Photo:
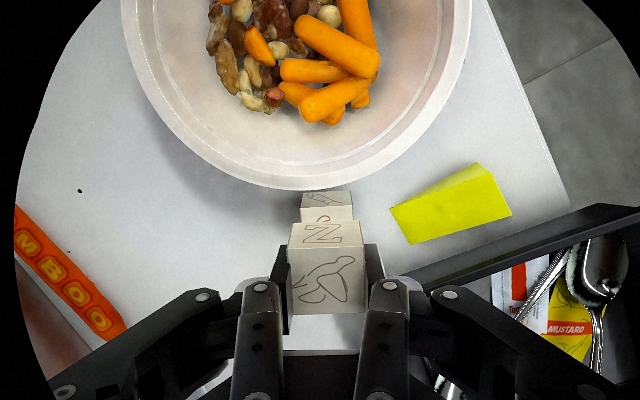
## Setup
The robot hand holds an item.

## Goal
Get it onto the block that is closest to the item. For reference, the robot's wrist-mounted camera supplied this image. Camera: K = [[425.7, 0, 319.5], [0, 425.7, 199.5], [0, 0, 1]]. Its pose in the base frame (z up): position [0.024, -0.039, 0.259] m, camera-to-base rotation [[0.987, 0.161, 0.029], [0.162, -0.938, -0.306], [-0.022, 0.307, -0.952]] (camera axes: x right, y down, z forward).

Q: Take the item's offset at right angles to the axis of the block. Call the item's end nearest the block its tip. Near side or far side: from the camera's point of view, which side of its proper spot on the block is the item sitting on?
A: Near side
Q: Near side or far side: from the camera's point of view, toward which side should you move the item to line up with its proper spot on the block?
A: Far side
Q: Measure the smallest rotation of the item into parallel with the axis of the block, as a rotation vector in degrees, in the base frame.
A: [0, 0, 0]
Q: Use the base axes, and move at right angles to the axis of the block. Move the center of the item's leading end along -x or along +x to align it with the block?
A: +x
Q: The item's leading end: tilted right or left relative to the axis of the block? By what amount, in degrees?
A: right, 0.1 degrees
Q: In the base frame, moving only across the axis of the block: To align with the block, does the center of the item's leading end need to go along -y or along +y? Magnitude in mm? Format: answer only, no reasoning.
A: -y, 9.1 mm
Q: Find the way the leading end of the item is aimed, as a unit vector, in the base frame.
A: [0.00, -0.01, -1.00]
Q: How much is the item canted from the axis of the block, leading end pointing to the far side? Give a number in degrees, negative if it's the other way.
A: 0.5
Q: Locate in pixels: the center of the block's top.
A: [327, 230]
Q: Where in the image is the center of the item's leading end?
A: [327, 251]
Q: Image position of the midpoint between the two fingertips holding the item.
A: [327, 264]
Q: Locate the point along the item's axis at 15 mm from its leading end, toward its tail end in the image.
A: [327, 265]
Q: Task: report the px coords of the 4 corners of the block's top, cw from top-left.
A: [299, 207], [353, 204], [355, 252], [303, 255]
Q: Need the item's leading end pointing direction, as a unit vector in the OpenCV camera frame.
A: [0.02, -0.30, 0.95]
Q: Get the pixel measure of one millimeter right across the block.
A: 1.7
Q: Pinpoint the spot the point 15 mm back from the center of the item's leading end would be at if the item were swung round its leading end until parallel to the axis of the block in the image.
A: [327, 265]
